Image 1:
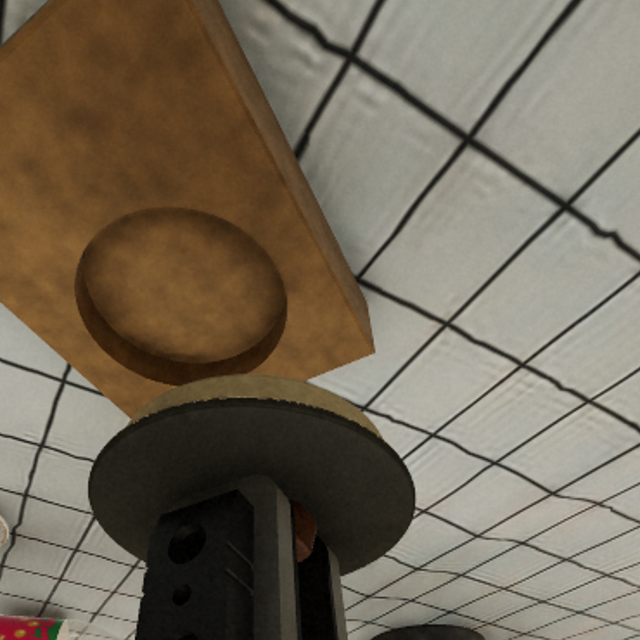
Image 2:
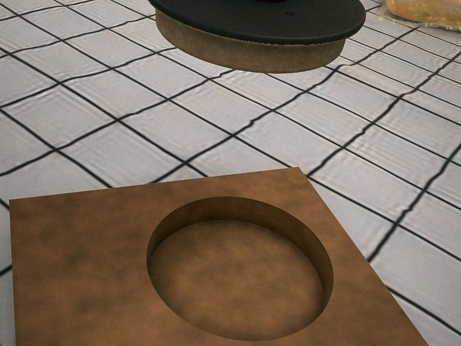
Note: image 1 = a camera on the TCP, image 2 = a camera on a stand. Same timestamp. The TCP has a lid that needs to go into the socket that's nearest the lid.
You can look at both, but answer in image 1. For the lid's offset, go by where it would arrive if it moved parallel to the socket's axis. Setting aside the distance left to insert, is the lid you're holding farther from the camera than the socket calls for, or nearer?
Nearer
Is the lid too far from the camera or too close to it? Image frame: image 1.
Too close to the camera, by 15 mm.
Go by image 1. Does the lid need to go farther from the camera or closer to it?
Farther from the camera, by 15 mm.
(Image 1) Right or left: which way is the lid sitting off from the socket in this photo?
right
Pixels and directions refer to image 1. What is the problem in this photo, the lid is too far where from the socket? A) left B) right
B
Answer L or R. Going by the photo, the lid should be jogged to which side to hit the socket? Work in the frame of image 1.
L
